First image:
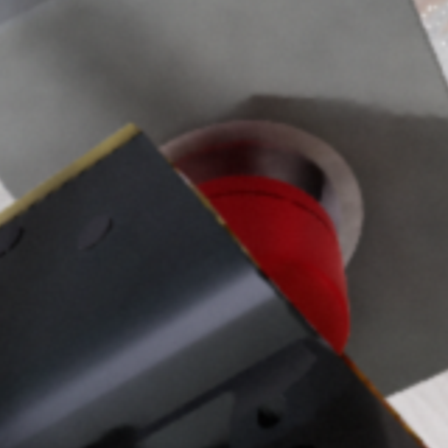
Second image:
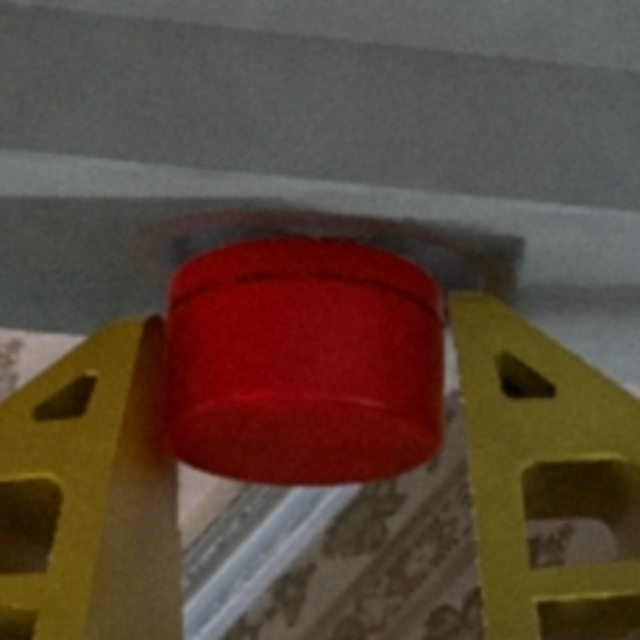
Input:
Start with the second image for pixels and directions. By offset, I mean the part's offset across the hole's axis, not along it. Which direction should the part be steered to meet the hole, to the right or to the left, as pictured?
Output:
It should be steered to the right.

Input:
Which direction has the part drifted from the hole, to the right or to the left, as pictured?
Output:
It has drifted to the left.

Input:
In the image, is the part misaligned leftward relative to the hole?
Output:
Yes

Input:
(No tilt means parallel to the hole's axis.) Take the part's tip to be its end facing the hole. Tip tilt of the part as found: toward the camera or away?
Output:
As found, the tip is tilted 10° away from the camera.

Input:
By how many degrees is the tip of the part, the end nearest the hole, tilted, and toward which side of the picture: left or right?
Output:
3° to the left

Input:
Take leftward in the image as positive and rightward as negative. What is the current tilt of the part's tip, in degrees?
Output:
3°
